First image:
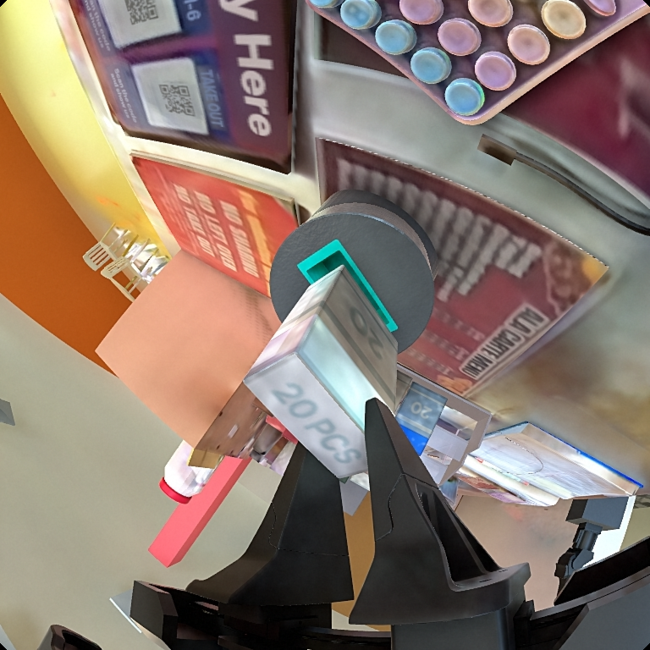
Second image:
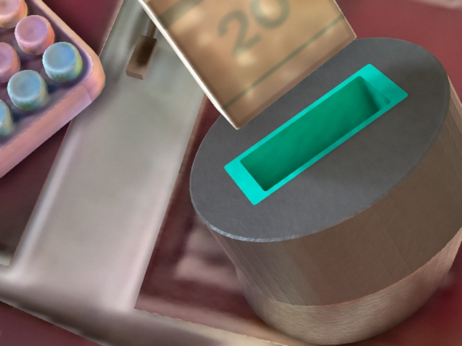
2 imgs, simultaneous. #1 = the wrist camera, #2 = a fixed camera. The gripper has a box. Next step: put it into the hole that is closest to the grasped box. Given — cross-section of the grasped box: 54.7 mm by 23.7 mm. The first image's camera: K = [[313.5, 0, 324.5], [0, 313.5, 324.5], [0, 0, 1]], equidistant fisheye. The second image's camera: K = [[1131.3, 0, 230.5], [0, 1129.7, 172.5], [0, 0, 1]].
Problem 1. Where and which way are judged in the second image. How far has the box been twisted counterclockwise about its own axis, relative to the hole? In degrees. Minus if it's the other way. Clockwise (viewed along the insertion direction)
1

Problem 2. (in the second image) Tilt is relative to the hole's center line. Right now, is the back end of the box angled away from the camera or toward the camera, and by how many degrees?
Away from the camera, 3 degrees

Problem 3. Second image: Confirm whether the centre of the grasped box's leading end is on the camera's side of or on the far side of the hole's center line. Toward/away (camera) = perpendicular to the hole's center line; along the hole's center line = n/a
far side

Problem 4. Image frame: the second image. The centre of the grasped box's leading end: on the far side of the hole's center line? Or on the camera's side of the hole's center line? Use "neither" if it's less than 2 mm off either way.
far side

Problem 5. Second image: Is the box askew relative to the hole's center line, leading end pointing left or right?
right

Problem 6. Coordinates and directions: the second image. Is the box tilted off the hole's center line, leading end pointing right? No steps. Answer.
yes

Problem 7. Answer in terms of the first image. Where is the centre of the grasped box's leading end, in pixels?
(354, 315)

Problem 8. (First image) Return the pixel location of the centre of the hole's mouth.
(348, 297)

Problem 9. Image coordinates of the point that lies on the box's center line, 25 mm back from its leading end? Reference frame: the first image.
(347, 337)

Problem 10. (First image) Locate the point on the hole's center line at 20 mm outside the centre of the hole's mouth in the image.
(343, 312)

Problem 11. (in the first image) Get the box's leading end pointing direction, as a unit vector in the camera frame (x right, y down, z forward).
[0.21, -0.46, 0.86]

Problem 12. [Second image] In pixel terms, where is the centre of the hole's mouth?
(313, 132)

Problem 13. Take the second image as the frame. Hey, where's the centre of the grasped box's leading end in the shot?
(285, 73)

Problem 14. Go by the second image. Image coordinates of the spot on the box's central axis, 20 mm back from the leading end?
(258, 32)

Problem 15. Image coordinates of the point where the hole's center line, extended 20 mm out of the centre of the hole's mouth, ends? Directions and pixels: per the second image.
(290, 93)

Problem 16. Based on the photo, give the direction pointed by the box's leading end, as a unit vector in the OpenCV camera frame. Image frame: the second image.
[0.51, 0.68, 0.53]

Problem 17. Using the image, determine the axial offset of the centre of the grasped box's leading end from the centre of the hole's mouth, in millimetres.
24.4

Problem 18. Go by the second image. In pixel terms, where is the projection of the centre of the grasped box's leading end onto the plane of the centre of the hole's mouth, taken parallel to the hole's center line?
(312, 120)

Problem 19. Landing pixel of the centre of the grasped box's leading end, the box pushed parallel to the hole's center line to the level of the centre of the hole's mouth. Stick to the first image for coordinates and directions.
(360, 296)

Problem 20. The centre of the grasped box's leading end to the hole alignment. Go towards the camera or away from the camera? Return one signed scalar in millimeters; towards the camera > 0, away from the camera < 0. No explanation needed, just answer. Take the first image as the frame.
-3.2

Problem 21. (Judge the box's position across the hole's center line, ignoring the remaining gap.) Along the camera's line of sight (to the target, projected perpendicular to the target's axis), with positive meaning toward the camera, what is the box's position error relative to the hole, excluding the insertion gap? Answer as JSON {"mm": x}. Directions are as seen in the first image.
{"mm": 3.2}
